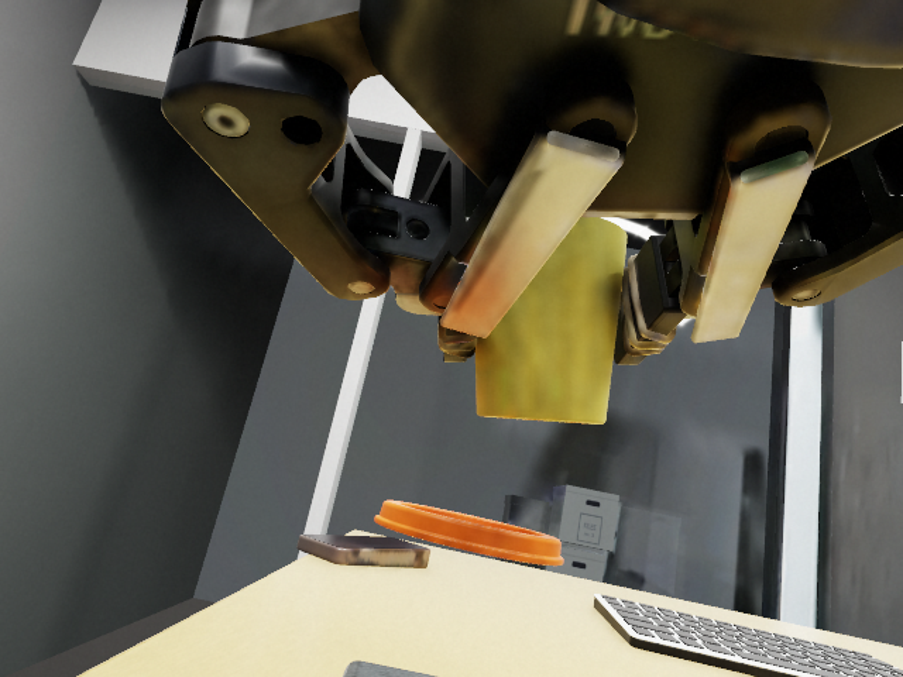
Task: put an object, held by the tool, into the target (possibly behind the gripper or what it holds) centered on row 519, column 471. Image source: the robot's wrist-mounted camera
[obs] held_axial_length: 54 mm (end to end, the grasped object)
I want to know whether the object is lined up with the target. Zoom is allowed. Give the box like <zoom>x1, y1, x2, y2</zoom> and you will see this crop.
<zoom>330, 217, 790, 677</zoom>
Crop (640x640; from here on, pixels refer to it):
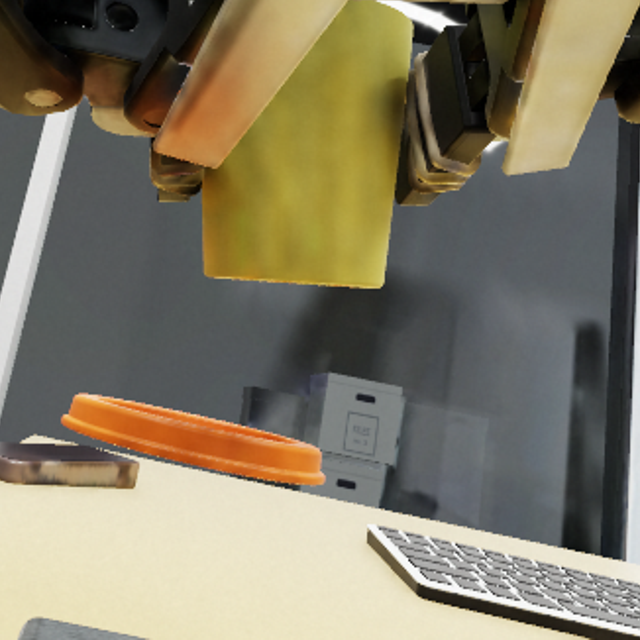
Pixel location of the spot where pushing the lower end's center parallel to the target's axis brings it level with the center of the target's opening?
(266,436)
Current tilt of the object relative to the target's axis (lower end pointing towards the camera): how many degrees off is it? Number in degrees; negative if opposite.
-7
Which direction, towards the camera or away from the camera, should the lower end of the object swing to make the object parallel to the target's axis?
towards
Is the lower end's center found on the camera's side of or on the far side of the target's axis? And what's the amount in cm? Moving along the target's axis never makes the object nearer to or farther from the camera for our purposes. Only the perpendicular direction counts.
Hard to tell from this view: somewhere between 1.40 cm to the camera's side and 1.20 cm to the far side. A closer look or another angle would help.
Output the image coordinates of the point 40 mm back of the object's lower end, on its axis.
(300,92)
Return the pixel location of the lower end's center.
(291,282)
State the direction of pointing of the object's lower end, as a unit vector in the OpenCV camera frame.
[-0.07, 0.99, -0.14]
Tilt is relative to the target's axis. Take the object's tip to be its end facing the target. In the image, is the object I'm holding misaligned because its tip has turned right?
Yes
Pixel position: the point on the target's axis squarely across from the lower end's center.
(225,270)
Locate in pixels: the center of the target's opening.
(197,420)
